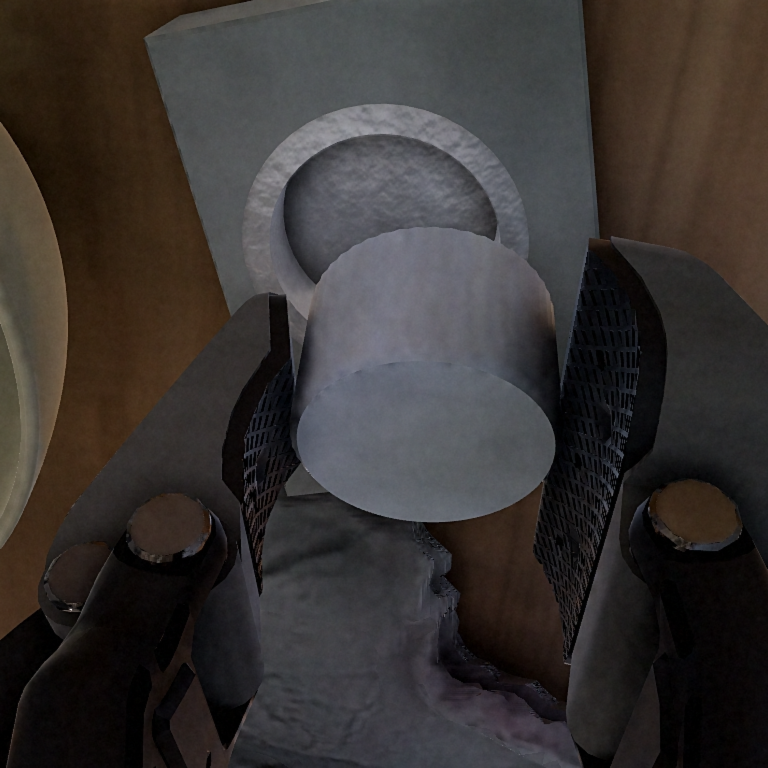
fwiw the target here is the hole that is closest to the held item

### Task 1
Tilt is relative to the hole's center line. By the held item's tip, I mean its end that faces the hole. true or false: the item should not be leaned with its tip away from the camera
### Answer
false
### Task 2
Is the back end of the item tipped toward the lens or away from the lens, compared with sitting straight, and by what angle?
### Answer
Away from the lens, 16°
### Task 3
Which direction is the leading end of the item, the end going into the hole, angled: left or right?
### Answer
left
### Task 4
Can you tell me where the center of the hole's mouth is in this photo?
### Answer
[384, 249]
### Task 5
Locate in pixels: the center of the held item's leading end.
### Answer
[430, 324]
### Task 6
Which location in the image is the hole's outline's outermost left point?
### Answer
[269, 235]
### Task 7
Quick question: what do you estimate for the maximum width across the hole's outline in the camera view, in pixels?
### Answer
232
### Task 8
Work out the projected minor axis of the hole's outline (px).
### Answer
214
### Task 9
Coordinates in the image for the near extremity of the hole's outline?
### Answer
[396, 134]
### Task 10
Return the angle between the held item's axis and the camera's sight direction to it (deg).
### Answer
44
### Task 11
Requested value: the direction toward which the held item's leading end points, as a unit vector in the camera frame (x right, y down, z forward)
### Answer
[0.07, -0.74, 0.67]
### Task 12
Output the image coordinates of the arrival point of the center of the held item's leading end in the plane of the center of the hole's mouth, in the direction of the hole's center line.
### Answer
[435, 255]
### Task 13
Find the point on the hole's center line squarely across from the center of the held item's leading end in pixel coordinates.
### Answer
[371, 317]
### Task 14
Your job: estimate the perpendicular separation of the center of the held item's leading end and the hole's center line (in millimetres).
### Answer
9.0
